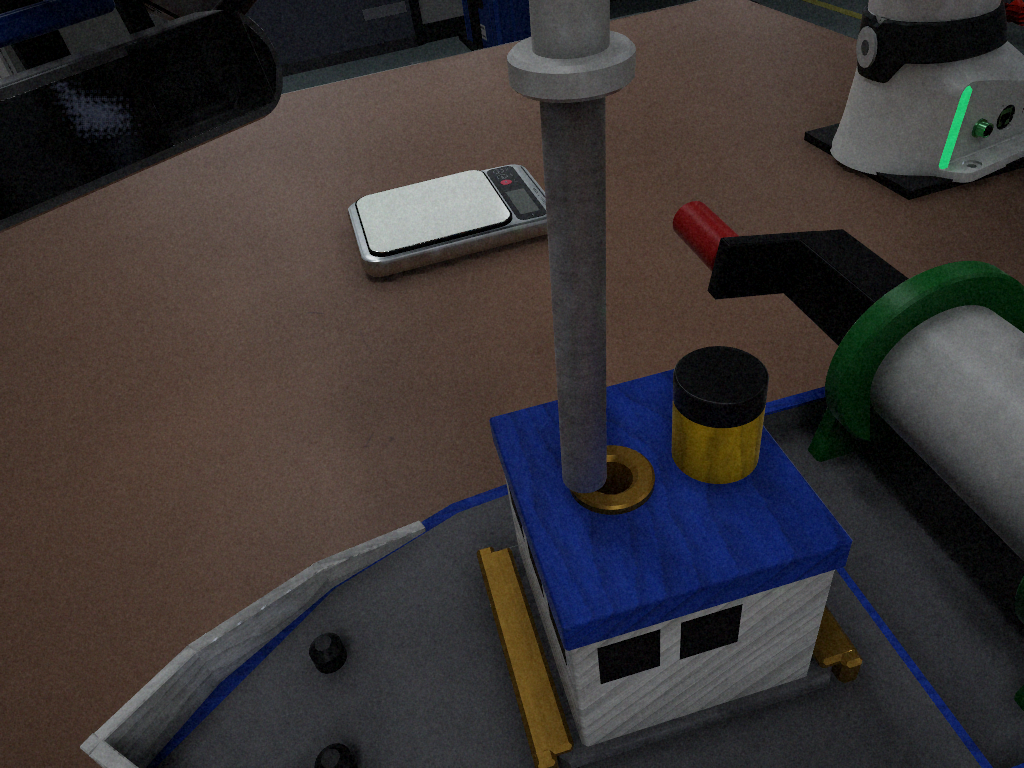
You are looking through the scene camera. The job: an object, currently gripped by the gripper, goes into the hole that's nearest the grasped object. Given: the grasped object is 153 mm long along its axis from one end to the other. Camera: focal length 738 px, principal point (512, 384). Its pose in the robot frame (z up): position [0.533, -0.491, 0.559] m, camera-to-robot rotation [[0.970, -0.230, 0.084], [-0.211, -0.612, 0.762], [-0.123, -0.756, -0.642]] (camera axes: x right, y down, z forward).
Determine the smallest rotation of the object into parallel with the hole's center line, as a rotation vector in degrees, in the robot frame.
[-1, -2, 0]
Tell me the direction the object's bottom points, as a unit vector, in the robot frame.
[-0.04, 0.01, -1.00]
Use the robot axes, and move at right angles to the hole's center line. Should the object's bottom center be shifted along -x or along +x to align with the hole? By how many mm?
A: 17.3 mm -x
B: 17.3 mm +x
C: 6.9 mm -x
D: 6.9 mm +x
D
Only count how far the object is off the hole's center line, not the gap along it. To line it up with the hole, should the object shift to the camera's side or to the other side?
the other side
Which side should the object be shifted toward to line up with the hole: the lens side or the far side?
the far side
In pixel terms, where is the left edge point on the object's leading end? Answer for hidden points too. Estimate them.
(564, 483)
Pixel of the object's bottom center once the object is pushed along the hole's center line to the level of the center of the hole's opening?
(586, 507)
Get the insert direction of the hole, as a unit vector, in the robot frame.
[0.00, 0.00, -1.00]
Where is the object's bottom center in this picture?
(584, 483)
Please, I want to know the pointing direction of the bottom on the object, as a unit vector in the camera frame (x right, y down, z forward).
[0.09, 0.76, 0.65]
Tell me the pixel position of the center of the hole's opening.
(610, 474)
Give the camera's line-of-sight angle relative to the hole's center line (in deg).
42 degrees
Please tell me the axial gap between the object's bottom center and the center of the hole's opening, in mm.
7.0 mm
